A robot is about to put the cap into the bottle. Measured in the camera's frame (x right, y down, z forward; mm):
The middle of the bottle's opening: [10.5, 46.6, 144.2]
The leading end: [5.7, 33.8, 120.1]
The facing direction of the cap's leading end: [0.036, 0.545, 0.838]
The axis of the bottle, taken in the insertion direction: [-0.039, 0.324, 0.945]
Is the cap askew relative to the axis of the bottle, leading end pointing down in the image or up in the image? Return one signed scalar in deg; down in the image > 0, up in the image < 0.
14
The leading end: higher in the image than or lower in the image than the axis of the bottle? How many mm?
Higher, 4 mm
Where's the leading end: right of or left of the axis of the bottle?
Left
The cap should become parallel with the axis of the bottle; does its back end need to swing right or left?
Right
